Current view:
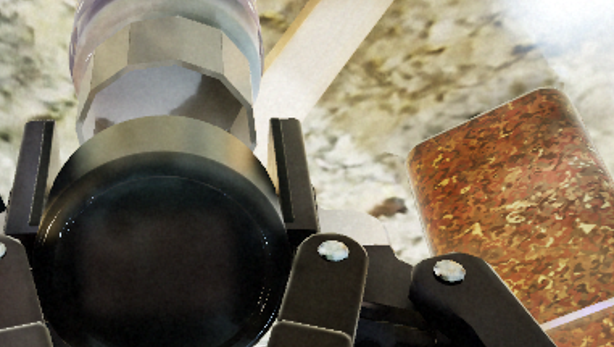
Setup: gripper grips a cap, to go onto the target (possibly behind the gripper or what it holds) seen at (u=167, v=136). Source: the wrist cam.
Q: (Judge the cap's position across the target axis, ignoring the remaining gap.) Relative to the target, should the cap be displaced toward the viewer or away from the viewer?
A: Away from the viewer
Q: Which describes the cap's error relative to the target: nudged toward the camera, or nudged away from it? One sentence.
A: It's nudged toward the camera.
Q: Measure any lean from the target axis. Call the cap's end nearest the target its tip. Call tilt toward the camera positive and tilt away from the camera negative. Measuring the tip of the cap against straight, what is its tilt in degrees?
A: -17°
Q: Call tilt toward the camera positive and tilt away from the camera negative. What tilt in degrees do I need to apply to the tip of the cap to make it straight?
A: +17°
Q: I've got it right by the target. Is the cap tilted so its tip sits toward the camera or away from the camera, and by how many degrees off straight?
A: Tip away from the camera, 17°
